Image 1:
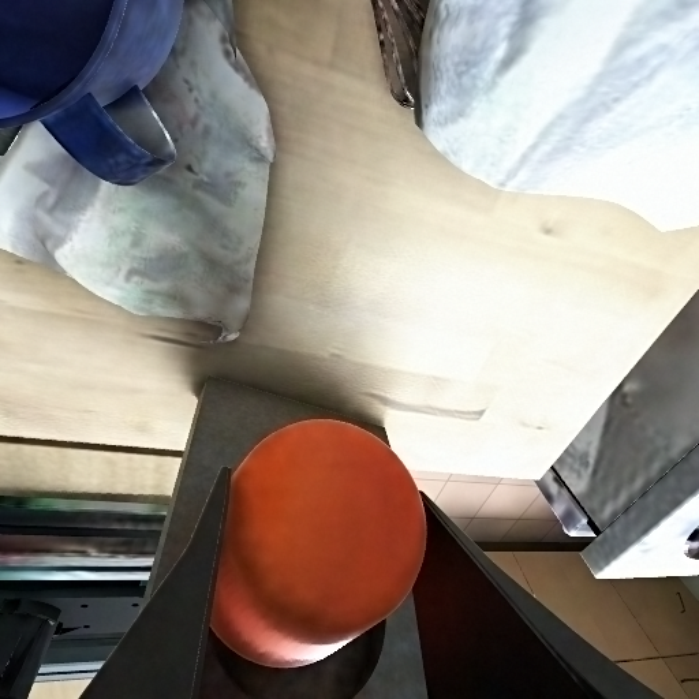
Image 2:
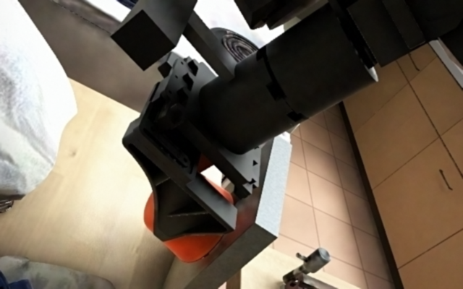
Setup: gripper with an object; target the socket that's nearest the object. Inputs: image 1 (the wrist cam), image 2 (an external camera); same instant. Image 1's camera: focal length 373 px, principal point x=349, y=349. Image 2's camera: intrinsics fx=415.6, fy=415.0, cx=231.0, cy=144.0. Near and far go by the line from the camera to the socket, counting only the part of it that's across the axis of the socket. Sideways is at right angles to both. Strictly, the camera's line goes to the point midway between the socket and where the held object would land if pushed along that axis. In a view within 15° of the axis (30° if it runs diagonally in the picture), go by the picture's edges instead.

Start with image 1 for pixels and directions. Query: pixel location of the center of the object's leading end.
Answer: x=293, y=545

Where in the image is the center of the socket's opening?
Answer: x=302, y=584

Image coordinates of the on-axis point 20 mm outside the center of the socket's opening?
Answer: x=324, y=558

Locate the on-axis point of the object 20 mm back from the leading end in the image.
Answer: x=306, y=528

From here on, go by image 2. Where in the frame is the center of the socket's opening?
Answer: x=222, y=220

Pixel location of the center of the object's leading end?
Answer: x=204, y=225

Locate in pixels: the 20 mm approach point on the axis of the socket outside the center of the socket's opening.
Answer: x=203, y=208

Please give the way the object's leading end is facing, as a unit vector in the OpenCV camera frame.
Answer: [0.69, 0.58, 0.43]

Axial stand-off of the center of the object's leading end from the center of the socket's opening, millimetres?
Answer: 11.4 mm

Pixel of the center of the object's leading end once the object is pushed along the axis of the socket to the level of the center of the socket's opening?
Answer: x=215, y=231

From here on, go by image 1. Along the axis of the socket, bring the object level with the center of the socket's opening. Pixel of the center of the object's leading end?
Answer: x=281, y=561

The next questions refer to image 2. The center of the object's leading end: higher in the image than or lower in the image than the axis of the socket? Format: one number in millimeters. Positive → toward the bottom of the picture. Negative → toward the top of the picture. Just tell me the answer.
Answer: 12.0

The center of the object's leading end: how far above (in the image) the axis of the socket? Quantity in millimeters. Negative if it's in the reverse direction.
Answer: -12.0

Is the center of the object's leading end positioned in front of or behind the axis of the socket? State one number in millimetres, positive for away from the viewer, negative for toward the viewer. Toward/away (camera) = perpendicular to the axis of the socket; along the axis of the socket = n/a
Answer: -0.3

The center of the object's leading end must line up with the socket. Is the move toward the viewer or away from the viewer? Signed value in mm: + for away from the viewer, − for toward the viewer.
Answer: 0.3

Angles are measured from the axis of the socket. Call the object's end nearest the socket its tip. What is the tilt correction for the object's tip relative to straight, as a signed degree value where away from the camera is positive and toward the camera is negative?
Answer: -17°

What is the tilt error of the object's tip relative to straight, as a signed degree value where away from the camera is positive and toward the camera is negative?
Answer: +17°

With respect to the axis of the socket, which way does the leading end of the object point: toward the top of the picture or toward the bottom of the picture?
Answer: Down
